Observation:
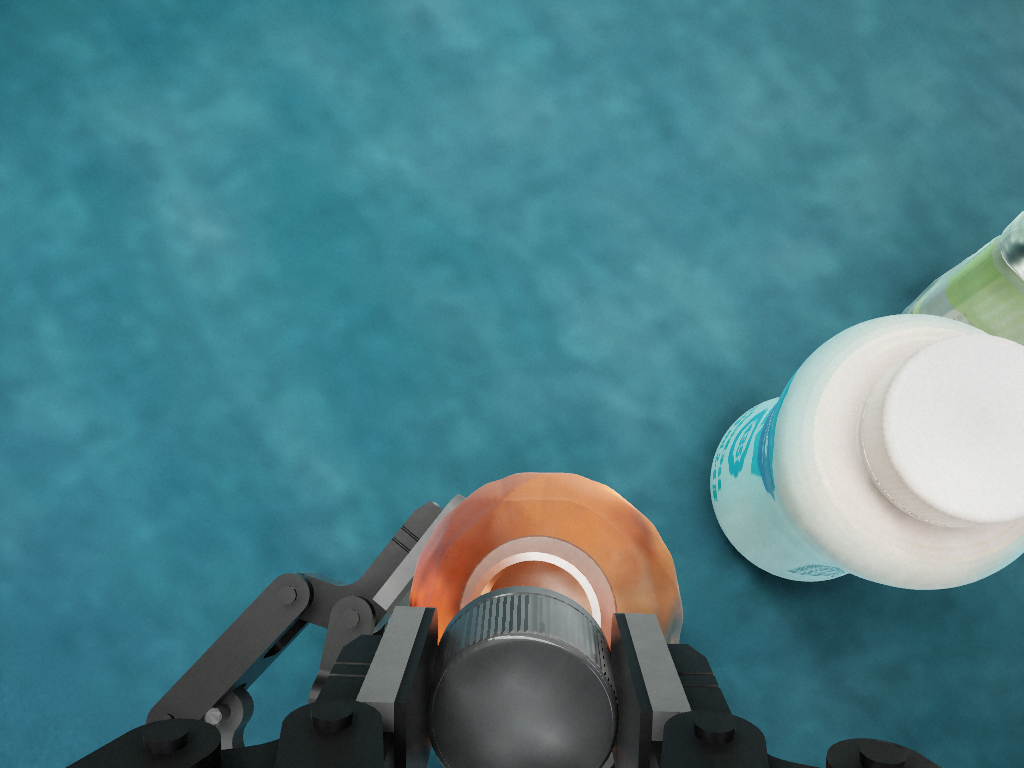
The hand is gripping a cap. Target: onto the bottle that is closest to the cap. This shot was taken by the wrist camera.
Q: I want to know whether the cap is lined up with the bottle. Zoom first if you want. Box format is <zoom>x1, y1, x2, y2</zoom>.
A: <zoom>320, 438, 650, 768</zoom>
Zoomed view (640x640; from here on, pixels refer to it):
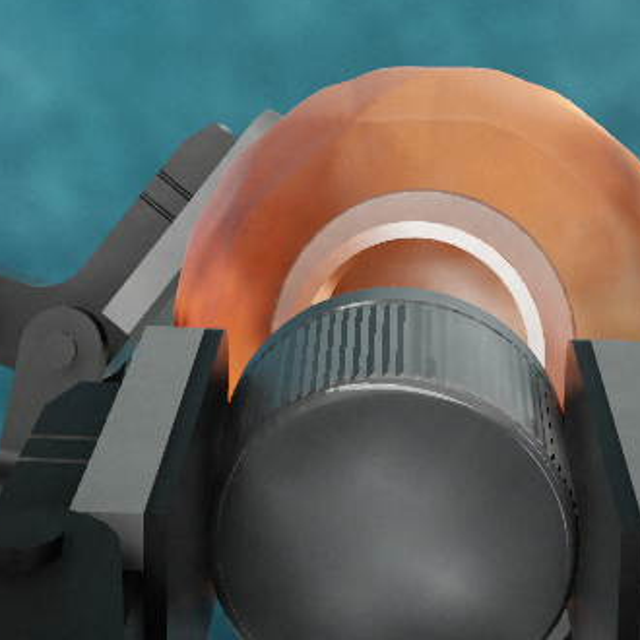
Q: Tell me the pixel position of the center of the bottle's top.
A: [414, 353]
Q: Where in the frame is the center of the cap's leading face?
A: [394, 445]
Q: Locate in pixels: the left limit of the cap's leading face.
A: [224, 447]
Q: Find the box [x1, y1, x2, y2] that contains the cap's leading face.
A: [224, 285, 565, 598]
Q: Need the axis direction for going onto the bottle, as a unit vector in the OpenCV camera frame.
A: [0.07, 0.18, 0.98]
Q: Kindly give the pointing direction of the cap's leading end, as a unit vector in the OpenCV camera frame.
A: [0.02, -0.21, 0.98]
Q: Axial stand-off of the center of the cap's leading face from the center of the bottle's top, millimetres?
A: Hard to tell when looking along the axis: probably 11 to 31 mm. A look from the side would help.
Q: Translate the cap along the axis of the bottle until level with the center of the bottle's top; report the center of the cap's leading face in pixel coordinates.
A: [404, 427]
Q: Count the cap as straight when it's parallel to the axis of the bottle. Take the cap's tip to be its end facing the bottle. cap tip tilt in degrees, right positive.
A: -2
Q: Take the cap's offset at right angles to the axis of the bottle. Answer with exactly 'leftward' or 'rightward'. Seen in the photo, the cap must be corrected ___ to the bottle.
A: rightward
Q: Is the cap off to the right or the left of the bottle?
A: It's off to the left.
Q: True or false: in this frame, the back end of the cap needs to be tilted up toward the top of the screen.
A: True
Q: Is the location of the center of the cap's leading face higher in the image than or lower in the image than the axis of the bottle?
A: lower
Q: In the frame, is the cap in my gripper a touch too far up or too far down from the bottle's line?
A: down
